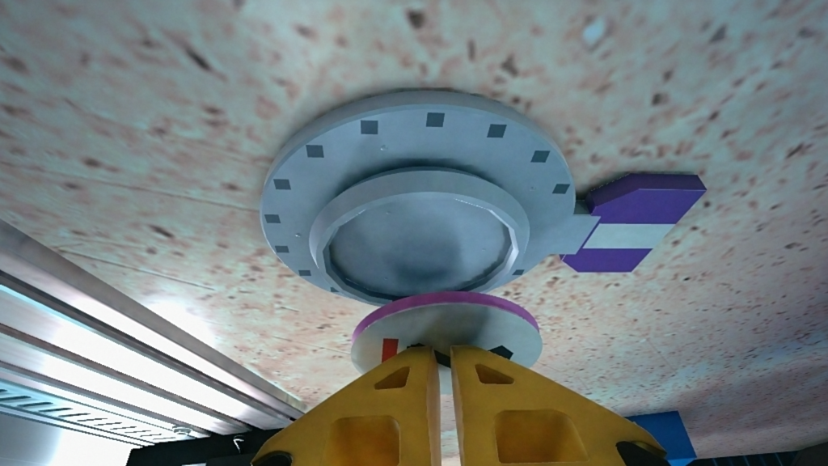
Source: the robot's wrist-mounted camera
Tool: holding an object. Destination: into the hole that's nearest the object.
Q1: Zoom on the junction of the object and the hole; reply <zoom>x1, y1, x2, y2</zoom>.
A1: <zoom>260, 136, 590, 466</zoom>
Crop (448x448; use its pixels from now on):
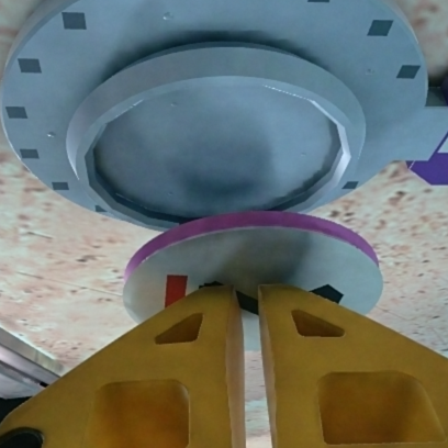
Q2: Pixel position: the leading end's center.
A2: (250, 281)
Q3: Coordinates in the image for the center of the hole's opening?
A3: (218, 171)
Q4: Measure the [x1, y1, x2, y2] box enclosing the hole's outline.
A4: [89, 86, 347, 230]
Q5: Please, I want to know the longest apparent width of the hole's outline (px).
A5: 258 px
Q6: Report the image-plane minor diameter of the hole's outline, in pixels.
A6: 142 px
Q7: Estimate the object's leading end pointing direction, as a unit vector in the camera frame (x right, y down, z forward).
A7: [-0.02, -0.73, 0.68]
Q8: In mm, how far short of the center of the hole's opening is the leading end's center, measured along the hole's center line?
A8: 16 mm
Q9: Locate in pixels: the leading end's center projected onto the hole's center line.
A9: (224, 263)
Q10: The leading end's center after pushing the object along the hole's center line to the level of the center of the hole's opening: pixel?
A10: (241, 193)
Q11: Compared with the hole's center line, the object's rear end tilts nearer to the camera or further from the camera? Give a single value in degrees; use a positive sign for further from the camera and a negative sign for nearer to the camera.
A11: -6
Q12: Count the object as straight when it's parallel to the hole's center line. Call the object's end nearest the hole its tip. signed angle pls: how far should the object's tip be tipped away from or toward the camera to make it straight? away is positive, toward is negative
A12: -6°
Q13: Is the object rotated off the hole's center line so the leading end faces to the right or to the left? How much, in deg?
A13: Right, 1 deg
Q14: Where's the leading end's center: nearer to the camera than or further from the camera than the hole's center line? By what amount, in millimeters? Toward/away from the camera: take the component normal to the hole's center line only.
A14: Further, 8 mm
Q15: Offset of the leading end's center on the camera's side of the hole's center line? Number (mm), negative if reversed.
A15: -8
